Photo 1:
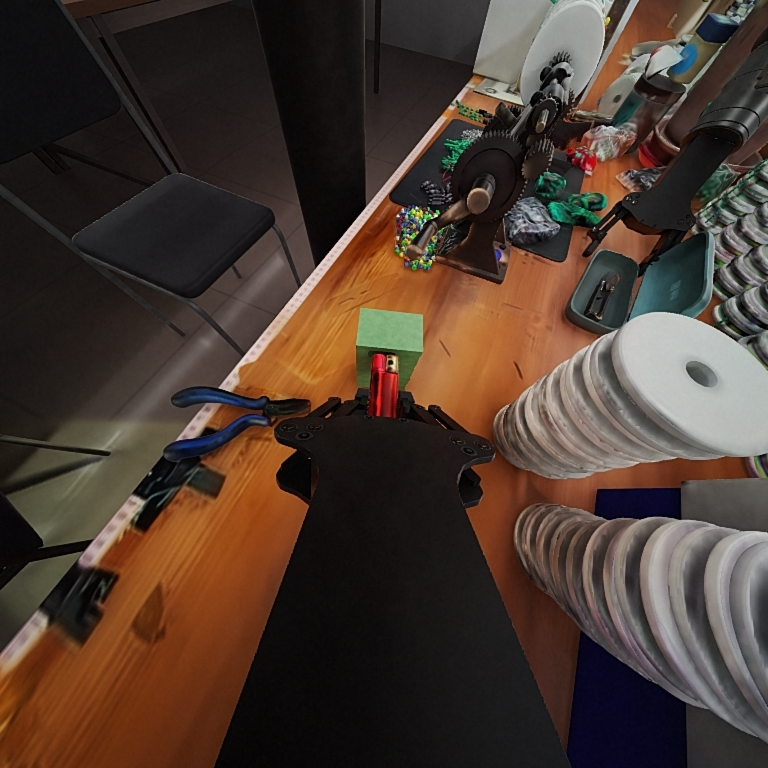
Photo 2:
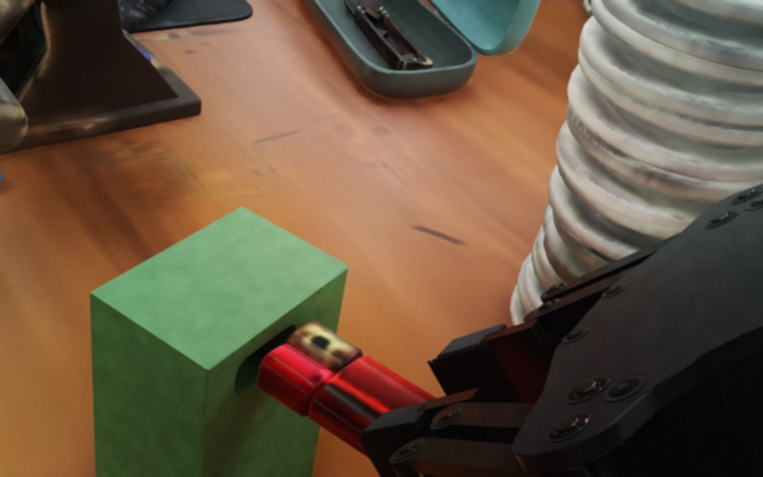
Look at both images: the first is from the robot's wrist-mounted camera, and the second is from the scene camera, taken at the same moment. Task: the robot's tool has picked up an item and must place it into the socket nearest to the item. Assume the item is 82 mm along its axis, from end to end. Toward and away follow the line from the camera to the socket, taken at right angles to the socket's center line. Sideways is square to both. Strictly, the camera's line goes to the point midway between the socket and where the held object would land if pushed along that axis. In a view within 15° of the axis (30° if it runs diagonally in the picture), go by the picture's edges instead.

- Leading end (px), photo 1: [385, 356]
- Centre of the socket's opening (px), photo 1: [381, 355]
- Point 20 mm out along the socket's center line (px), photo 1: [380, 377]
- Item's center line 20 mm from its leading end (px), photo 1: [384, 379]
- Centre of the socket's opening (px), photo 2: [266, 358]
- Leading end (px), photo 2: [283, 350]
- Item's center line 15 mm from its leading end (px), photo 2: [333, 381]
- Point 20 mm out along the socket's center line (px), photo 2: [334, 401]
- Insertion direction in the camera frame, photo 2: [-0.82, -0.43, 0.38]
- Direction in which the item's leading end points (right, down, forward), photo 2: [-0.81, -0.44, 0.39]
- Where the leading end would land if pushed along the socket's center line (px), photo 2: [275, 345]
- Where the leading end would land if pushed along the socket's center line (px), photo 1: [385, 354]
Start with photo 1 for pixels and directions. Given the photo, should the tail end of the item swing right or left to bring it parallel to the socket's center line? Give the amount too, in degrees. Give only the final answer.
Right, 1°
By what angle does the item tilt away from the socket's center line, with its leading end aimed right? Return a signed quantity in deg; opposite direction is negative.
1
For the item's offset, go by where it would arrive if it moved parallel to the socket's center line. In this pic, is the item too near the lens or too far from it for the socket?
Too near
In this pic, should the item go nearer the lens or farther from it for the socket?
Farther
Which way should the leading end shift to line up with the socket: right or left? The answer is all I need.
Left
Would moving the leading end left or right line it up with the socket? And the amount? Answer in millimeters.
Left, 3 mm
